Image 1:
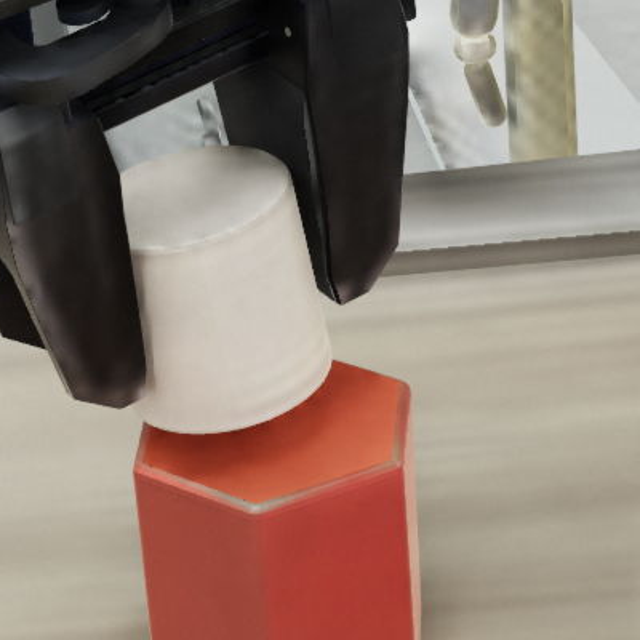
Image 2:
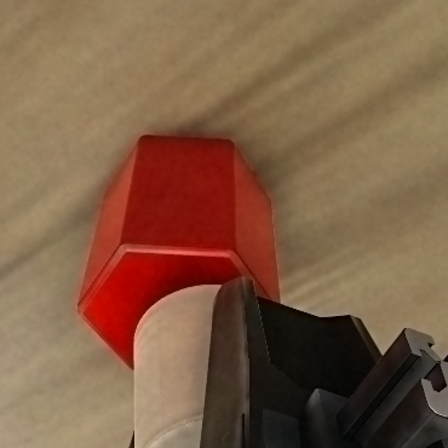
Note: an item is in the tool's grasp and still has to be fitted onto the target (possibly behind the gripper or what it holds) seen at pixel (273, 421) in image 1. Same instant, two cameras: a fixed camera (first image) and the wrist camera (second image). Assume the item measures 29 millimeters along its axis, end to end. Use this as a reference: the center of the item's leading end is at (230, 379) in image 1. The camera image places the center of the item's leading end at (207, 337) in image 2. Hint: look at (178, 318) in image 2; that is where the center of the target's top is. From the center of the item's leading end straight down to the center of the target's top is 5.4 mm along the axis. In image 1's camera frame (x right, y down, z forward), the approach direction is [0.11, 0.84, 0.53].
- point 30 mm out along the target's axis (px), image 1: (257, 232)
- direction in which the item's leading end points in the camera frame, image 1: [0.24, 0.84, 0.49]
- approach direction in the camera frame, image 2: [0.08, -0.58, 0.81]
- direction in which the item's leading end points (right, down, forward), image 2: [-0.04, -0.53, 0.85]
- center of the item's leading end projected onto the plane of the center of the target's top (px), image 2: (207, 316)
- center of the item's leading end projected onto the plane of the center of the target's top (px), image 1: (233, 413)

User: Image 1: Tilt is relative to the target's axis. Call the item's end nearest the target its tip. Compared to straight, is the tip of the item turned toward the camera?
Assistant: Yes

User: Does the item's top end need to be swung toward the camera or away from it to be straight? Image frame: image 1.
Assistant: The top end needs to be swung toward the camera.

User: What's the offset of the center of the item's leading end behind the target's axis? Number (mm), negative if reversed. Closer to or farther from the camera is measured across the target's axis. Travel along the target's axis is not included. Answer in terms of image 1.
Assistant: 3

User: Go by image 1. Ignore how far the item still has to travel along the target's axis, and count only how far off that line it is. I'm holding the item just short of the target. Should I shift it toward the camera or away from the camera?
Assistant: I should shift it toward the camera.

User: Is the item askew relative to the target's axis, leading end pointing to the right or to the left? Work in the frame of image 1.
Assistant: right

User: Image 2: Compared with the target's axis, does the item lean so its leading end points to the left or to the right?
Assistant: left

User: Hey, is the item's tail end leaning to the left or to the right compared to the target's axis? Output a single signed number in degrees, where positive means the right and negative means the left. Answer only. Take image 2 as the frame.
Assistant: 7
